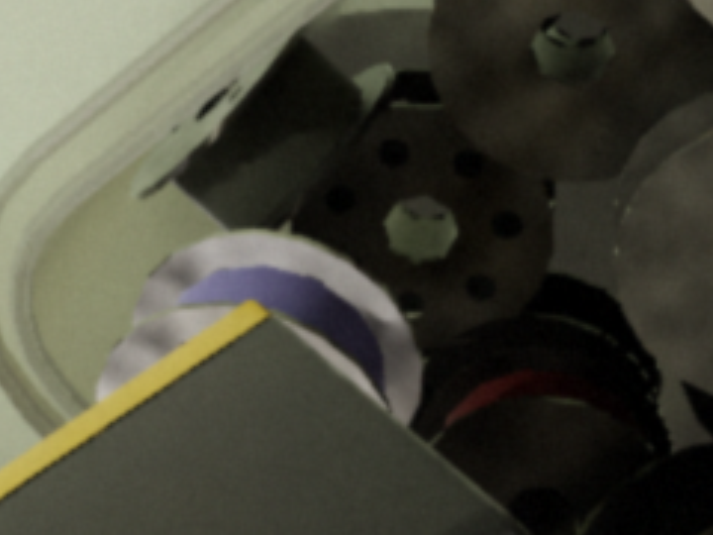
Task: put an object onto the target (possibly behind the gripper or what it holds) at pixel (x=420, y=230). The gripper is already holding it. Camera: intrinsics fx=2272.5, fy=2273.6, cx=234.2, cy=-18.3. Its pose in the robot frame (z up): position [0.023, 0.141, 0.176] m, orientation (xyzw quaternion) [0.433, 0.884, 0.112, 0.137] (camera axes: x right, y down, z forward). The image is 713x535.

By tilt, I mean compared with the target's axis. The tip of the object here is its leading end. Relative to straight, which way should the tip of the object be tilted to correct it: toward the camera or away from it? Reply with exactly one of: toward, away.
away
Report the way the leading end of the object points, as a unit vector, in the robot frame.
[-0.22, -0.01, -0.98]
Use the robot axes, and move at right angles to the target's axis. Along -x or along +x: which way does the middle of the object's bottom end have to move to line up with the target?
-x
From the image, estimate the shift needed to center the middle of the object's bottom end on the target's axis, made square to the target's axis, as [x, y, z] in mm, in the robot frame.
[-4.7, 7.1, 0.0]
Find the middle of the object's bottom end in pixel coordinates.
(276,352)
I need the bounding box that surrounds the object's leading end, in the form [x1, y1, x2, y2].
[135, 230, 422, 468]
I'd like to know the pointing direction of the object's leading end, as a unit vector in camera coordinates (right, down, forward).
[0.26, -0.48, 0.84]
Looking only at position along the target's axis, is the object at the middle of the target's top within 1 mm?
no
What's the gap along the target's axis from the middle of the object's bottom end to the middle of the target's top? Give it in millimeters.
22.6 mm
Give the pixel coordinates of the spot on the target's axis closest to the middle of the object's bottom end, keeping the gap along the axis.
(398,366)
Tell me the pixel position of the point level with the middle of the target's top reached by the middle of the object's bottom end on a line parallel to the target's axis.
(313,219)
